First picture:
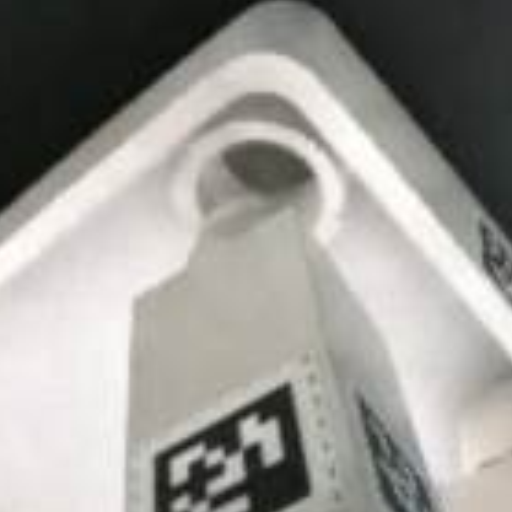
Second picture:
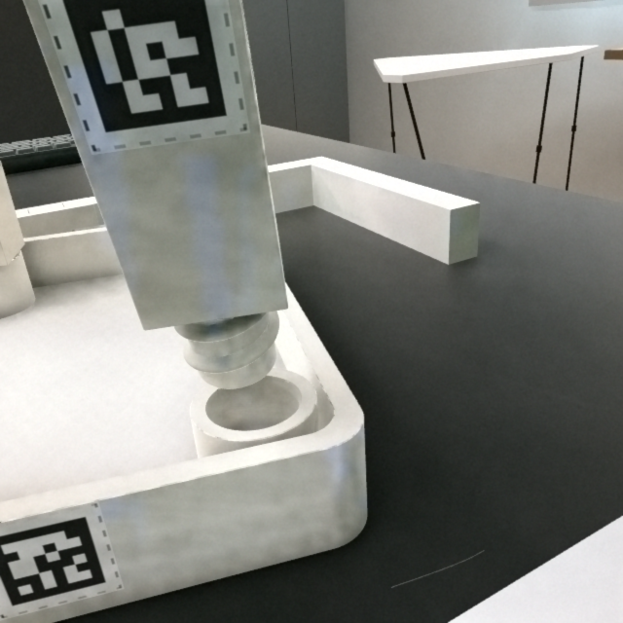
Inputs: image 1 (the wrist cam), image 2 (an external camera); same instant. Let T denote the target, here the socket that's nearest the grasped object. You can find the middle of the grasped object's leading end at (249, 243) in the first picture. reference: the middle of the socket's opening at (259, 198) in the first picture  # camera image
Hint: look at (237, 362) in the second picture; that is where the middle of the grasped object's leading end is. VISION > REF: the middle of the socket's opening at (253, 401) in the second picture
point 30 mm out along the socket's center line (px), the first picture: (235, 287)
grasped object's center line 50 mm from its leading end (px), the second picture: (192, 180)
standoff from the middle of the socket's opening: 10.7 mm
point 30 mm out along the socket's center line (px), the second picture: (239, 294)

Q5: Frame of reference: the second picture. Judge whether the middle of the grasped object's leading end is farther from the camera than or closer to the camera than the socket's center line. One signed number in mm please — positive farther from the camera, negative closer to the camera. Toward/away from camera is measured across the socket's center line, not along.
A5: +2.4

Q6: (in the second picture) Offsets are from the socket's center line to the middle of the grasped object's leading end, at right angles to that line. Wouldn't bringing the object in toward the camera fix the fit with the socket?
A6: Yes
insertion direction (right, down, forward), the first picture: [0.10, -0.59, 0.80]
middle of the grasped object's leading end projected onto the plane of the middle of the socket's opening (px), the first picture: (257, 213)
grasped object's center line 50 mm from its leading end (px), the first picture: (275, 411)

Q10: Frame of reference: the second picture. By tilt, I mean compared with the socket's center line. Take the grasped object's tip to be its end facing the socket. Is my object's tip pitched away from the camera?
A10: Yes.

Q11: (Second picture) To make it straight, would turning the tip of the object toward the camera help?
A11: Yes

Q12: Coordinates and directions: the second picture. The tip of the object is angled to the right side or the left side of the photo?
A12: It is angled to the right side.

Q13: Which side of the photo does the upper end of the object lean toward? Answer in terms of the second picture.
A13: The left.
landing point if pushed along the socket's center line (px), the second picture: (242, 397)

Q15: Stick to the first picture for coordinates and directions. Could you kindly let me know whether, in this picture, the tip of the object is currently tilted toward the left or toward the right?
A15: The tip is tilted toward the left.

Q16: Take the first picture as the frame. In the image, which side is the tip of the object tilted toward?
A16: Left
